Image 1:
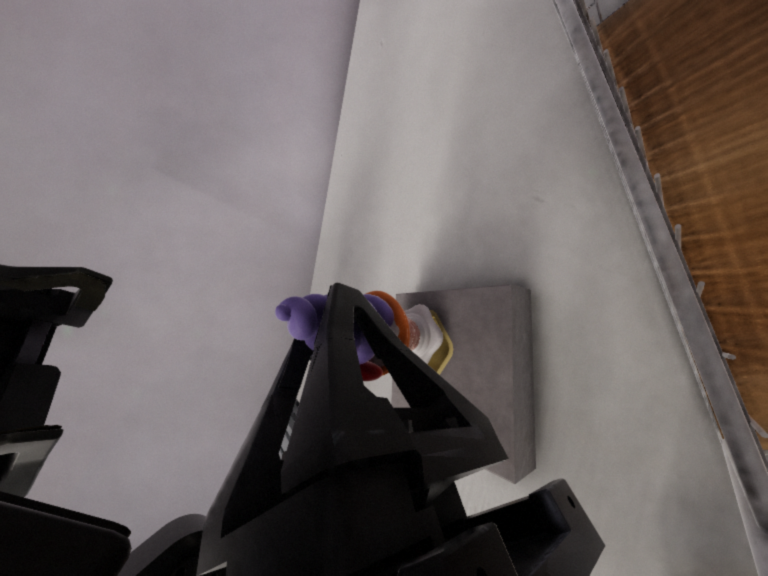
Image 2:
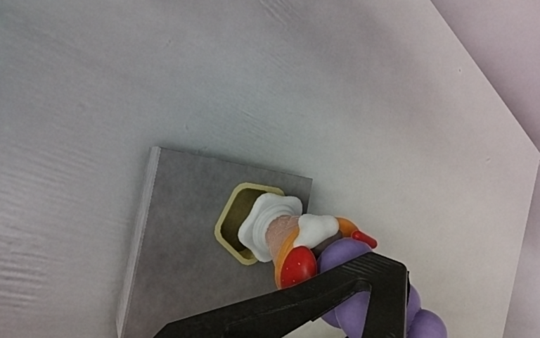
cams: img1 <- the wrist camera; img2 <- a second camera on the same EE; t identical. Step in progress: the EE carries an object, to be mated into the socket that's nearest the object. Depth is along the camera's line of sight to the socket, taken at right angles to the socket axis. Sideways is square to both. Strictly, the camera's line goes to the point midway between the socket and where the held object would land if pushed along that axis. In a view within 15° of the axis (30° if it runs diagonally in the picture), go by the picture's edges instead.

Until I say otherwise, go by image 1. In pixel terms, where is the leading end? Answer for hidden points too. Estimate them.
x=415, y=335
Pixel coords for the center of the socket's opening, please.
x=423, y=345
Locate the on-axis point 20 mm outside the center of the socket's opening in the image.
x=402, y=345
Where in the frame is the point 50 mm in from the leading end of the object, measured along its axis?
x=364, y=334
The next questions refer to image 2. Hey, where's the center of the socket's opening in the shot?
x=255, y=222
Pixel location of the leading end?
x=271, y=225
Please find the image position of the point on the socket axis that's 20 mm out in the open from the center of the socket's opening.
x=274, y=230
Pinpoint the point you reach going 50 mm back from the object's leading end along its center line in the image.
x=330, y=269
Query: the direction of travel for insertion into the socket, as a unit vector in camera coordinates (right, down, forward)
[-0.53, -0.06, 0.84]
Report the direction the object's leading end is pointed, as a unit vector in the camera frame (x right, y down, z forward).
[-0.51, -0.22, 0.83]
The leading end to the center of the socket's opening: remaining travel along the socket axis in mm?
7.5 mm
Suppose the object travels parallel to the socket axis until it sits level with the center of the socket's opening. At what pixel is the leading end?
x=265, y=222
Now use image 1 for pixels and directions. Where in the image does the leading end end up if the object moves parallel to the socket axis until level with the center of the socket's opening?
x=423, y=335
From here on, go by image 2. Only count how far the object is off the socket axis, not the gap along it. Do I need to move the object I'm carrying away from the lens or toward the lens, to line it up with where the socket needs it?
I need to move it toward the lens.
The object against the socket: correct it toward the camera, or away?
toward the camera
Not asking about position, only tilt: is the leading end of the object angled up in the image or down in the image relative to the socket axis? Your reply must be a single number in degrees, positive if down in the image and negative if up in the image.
-9
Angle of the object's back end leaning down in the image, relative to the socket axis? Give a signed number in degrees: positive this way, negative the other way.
+9
